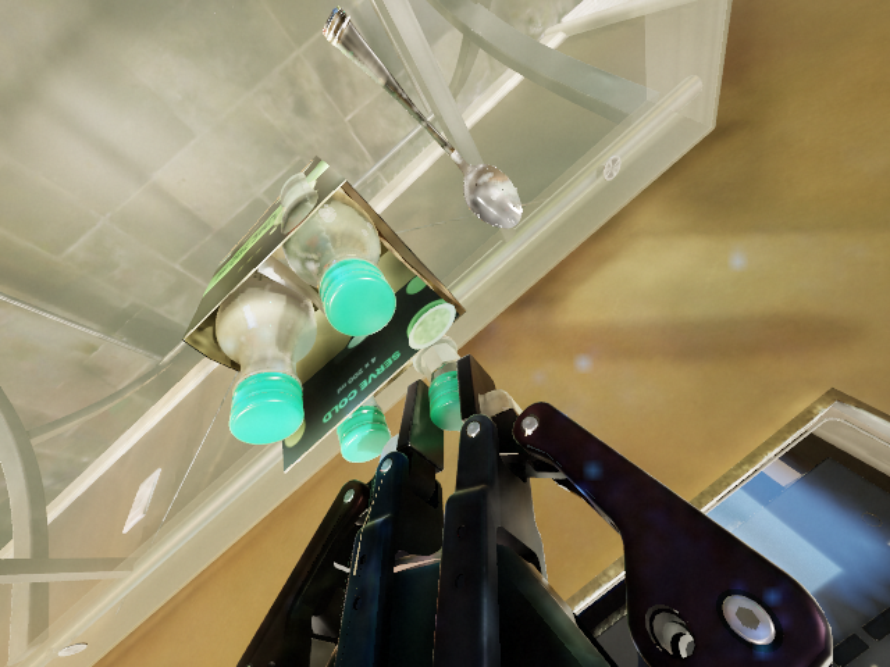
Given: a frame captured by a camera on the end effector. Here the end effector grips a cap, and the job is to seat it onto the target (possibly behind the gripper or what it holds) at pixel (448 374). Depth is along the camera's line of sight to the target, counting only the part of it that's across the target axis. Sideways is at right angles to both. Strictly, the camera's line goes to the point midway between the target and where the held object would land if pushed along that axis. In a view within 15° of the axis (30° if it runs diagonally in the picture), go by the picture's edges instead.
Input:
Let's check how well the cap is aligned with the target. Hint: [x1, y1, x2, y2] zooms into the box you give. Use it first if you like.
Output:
[370, 300, 510, 440]
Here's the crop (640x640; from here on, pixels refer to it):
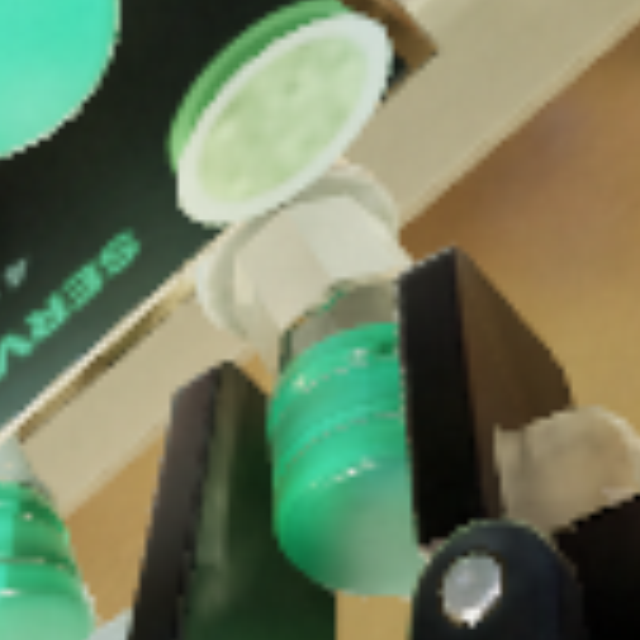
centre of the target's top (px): (357, 340)
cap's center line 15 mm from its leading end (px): (399, 516)
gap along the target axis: 7 mm
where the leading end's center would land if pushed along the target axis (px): (357, 357)
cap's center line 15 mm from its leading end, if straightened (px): (452, 500)
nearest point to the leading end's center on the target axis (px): (385, 382)
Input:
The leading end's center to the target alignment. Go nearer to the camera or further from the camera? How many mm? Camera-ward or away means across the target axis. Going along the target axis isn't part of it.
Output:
nearer, 2 mm
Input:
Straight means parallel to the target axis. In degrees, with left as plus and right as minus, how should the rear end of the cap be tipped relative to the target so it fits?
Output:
-21°
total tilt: 21°
